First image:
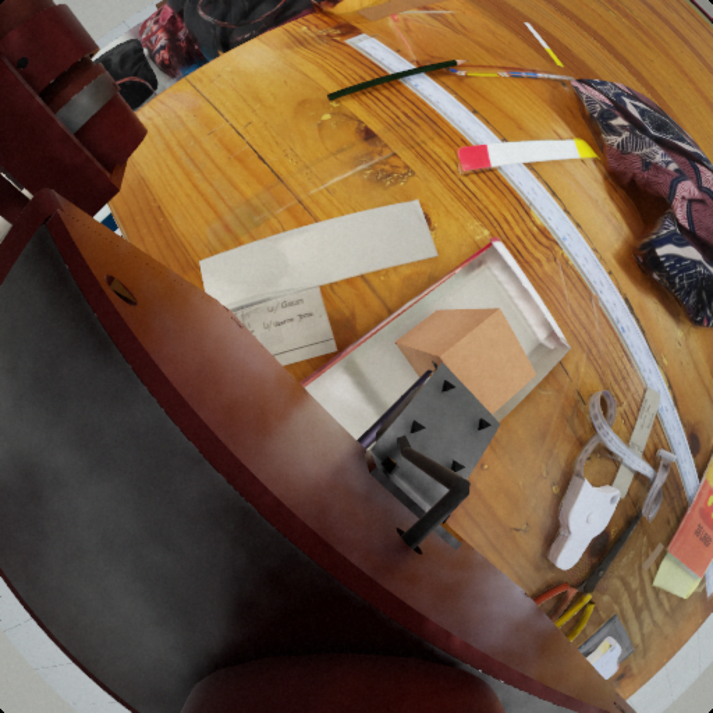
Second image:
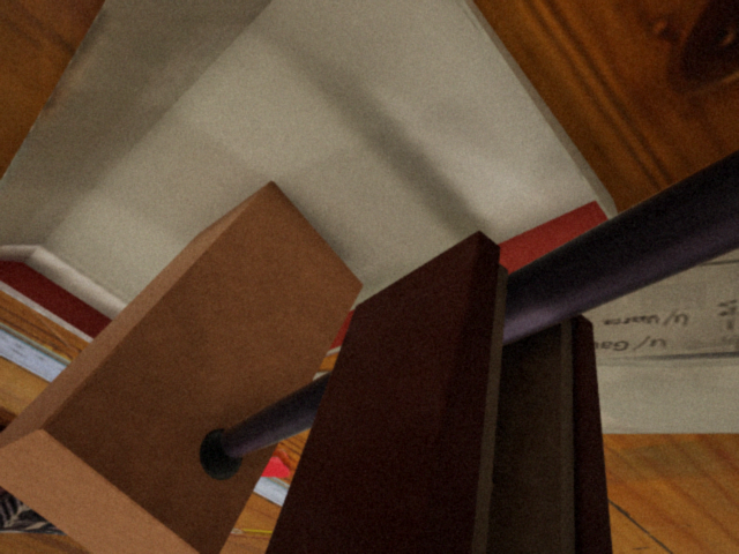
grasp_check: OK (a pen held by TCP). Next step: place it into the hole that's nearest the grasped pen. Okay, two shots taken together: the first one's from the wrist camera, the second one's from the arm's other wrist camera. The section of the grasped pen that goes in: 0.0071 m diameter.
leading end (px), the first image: (433, 372)
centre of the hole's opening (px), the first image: (438, 369)
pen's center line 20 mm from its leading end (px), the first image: (406, 400)
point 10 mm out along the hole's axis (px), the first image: (423, 381)
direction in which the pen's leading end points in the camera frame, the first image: [0.71, -0.70, 0.05]
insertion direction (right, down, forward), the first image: [0.80, -0.60, 0.04]
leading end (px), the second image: (232, 442)
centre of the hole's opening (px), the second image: (221, 453)
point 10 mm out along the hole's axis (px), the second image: (250, 445)
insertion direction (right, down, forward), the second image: [-0.72, 0.35, 0.60]
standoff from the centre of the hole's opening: 3 mm
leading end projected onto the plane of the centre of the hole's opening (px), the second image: (224, 445)
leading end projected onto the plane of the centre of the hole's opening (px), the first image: (437, 369)
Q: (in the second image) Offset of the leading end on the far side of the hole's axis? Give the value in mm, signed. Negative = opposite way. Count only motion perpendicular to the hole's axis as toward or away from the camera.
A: 1
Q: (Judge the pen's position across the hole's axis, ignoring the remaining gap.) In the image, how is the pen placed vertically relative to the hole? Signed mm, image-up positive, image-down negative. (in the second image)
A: +2 mm
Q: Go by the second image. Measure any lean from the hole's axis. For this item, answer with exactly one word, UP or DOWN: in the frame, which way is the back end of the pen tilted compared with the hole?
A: UP
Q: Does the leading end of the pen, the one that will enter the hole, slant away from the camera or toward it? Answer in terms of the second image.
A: away
